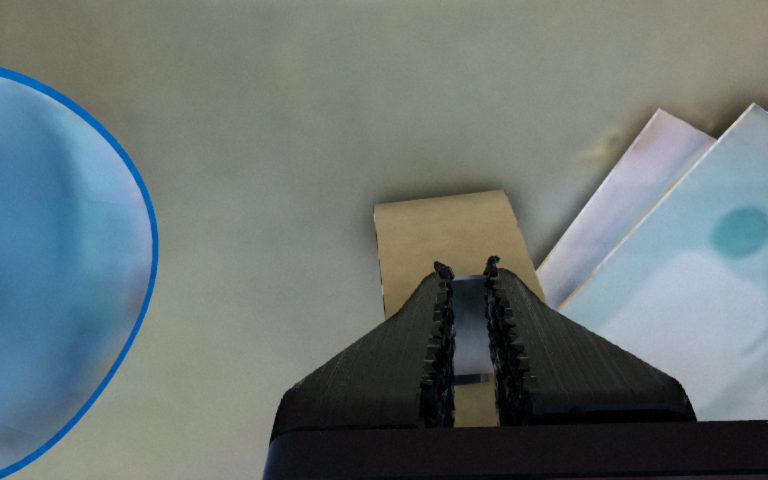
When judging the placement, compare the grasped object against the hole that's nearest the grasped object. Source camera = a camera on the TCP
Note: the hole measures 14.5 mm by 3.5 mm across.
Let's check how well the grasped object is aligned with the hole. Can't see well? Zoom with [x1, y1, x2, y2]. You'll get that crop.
[380, 210, 600, 430]
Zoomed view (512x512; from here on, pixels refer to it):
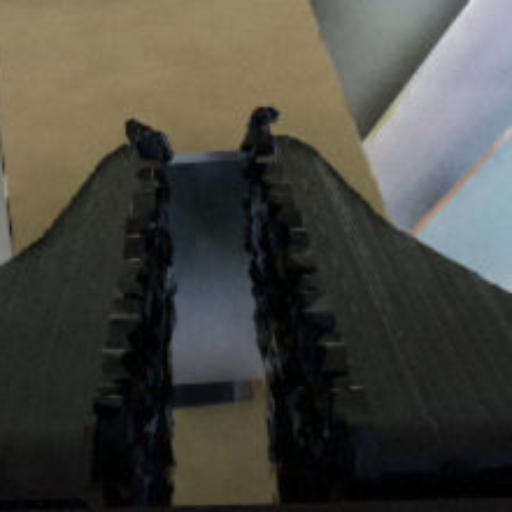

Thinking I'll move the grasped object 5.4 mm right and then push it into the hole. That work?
No. That move goes the wrong way. Tilt the grasped object's rear end 7° farther from the camera, pivoting on its leading end. Turn it 4° counterclockwise, as seen from its rear end. Move the grasped object 5.4 mm left. Then push it straight in.

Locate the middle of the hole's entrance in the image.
(167, 396)

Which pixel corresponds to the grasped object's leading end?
(218, 378)

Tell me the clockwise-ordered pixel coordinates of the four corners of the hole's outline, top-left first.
(96, 392), (234, 376), (239, 399), (100, 415)

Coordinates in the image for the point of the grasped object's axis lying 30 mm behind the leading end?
(208, 165)

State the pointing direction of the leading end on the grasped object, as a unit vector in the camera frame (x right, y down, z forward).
[0.10, 0.76, 0.64]

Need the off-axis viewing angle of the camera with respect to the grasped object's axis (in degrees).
41°

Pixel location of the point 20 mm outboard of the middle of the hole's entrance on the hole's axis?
(157, 245)

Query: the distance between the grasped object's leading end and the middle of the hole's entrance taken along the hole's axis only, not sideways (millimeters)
2.4 mm

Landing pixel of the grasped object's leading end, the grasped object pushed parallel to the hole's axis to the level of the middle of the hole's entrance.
(219, 395)

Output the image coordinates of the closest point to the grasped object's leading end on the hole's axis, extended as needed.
(166, 379)

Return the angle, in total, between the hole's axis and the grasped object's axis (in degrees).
7°
